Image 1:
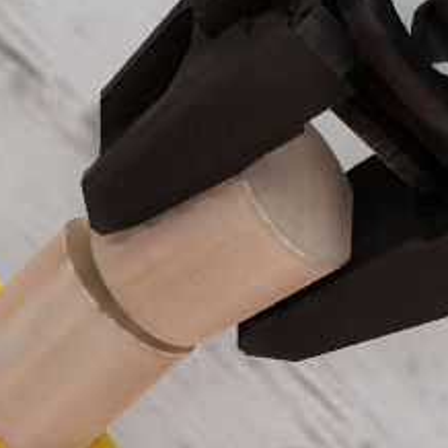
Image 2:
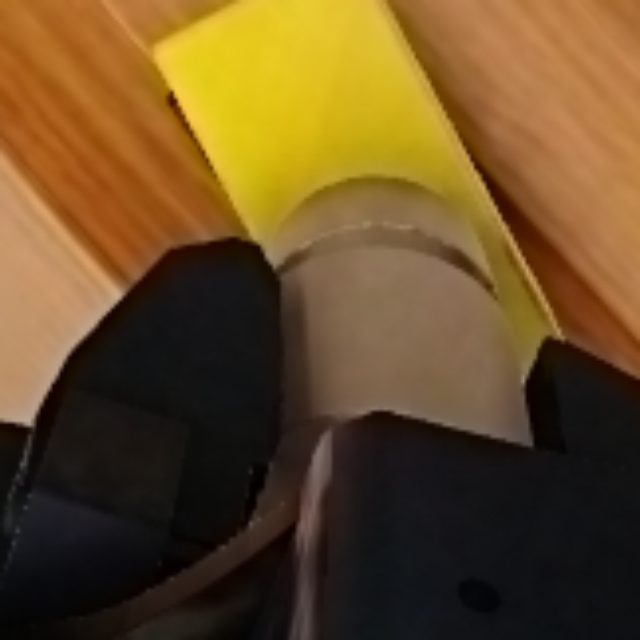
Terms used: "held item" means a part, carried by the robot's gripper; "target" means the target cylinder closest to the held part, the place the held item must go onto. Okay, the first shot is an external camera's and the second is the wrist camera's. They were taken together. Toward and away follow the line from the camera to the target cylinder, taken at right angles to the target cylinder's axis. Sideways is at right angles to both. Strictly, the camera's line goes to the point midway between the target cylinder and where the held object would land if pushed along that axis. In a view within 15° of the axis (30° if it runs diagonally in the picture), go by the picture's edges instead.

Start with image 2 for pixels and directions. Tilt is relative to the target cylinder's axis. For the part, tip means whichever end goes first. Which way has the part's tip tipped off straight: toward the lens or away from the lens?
Toward the lens, by 14°.

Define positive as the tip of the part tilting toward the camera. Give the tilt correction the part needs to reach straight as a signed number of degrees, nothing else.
-14
